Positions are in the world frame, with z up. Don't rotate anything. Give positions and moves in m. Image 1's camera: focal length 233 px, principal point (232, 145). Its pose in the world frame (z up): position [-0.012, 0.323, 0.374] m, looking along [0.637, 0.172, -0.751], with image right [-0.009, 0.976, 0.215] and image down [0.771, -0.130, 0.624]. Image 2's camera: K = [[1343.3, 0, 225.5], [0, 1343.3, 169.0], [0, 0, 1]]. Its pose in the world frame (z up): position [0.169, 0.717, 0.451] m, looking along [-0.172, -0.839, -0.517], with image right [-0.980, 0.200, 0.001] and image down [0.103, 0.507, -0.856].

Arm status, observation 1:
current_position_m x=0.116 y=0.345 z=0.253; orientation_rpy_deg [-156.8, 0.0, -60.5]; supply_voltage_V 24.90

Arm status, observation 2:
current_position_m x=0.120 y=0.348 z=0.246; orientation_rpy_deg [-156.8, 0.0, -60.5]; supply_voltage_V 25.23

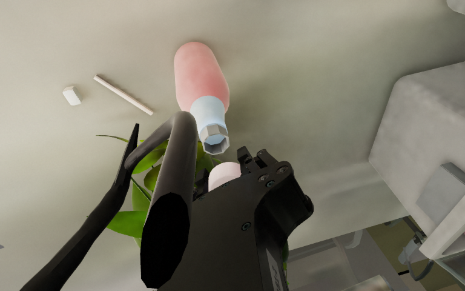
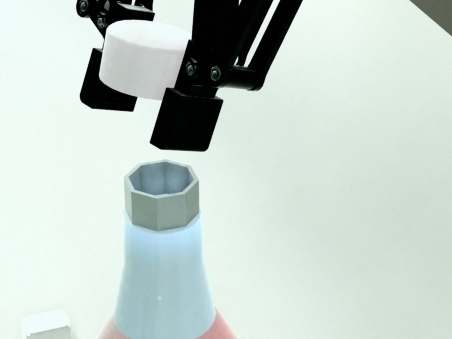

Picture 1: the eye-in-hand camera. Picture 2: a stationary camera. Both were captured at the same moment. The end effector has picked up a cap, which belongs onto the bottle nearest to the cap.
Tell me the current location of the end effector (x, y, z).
x=0.120 y=0.348 z=0.246

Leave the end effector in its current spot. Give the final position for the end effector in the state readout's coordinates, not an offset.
x=0.120 y=0.348 z=0.246

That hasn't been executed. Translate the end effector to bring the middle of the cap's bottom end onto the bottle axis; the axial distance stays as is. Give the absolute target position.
x=0.116 y=0.345 z=0.246

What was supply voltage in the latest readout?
25.23 V

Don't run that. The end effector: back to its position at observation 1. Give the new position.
x=0.116 y=0.345 z=0.253
